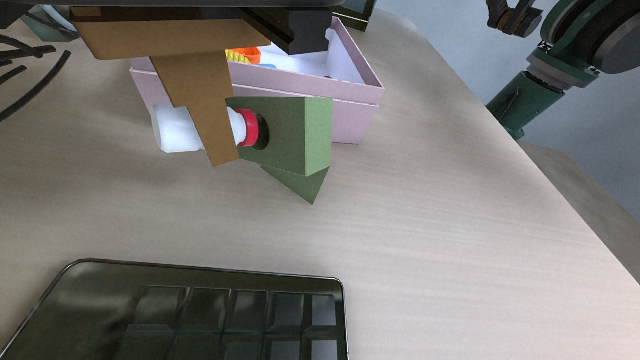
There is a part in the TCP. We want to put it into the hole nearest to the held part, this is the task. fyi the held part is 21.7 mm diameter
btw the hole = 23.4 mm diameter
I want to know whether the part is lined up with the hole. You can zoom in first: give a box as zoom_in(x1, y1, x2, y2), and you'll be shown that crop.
zoom_in(140, 30, 330, 220)
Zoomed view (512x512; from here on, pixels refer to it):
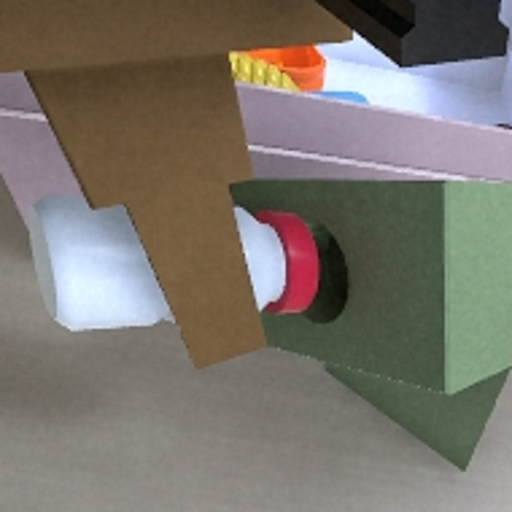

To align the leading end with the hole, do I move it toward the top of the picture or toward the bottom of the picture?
down

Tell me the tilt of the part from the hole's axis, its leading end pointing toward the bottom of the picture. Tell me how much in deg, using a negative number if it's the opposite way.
6.1

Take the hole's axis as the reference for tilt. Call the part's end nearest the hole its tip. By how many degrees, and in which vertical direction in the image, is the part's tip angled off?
6.1° down

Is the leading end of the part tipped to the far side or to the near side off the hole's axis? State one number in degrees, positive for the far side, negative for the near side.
-10.1

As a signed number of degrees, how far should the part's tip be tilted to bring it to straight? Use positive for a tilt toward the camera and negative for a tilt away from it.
-10.1°
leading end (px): [296, 263]
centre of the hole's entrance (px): [312, 273]
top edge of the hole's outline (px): [301, 218]
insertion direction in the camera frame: [0.55, -0.30, 0.78]
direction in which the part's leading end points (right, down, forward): [0.70, -0.18, 0.69]
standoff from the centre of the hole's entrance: 4.8 mm
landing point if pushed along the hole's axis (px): [314, 261]
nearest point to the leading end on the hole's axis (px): [295, 275]
